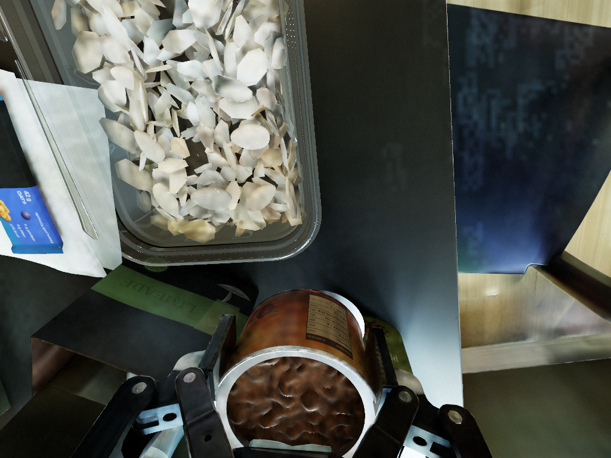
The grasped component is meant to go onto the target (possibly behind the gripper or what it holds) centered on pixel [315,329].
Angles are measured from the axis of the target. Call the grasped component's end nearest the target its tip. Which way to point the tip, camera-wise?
Toward the camera.

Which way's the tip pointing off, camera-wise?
Away from the camera.

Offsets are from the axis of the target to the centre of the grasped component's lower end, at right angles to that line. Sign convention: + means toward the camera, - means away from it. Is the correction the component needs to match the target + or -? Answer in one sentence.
The correction is +.

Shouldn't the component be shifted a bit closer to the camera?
Yes

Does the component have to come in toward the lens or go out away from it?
in

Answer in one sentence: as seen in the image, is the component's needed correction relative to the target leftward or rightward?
Its needed correction is rightward.
